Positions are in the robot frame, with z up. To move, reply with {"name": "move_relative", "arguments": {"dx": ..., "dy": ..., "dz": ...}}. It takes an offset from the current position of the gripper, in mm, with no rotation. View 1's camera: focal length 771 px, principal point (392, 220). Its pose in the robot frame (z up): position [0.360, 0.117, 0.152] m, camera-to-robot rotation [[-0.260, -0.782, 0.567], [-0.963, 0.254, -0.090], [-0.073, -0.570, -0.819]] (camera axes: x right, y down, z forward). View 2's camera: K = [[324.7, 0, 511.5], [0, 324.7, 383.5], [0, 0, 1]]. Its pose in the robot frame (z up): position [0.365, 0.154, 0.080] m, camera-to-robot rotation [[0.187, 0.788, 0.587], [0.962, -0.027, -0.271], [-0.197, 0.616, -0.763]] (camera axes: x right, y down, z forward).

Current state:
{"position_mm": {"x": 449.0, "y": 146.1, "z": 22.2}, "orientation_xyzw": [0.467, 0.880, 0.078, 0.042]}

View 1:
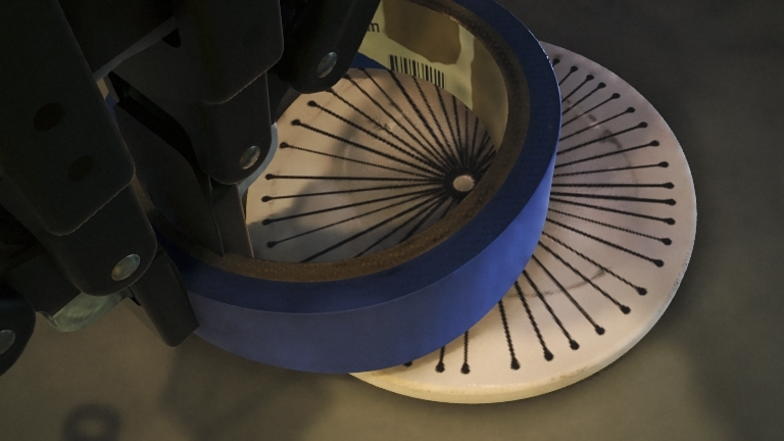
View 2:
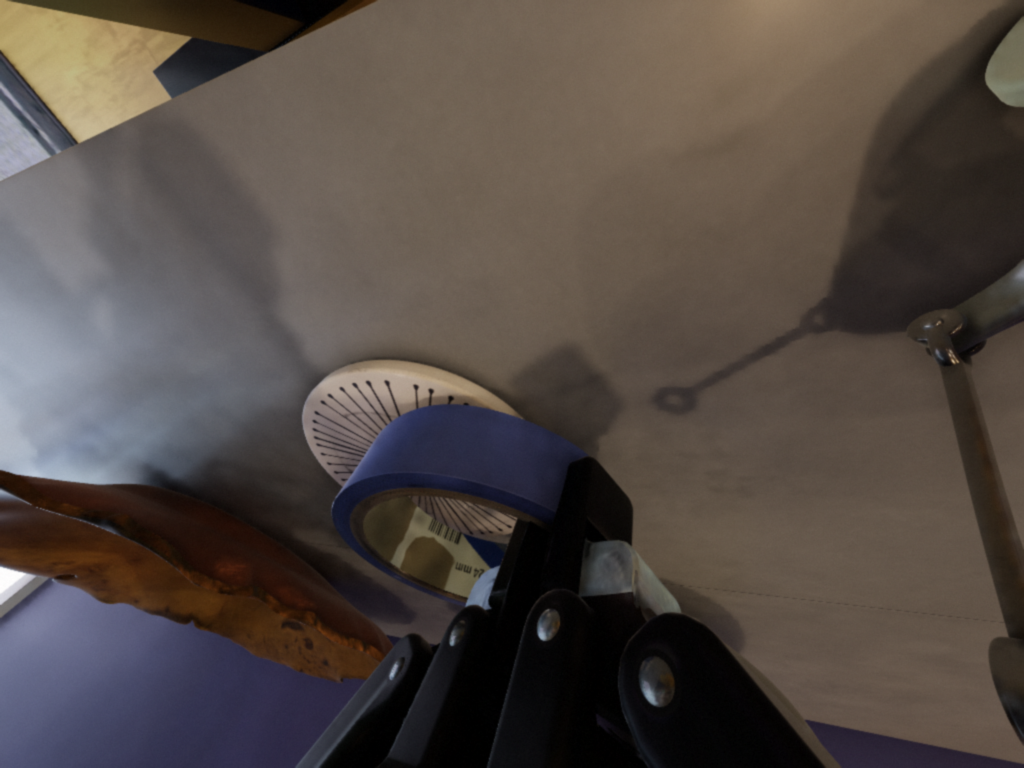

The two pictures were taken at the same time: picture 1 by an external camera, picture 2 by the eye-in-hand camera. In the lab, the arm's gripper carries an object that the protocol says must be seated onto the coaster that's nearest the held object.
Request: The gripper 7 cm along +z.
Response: {"name": "move_relative", "arguments": {"dx": 0.0, "dy": 0.0, "dz": 70.0}}
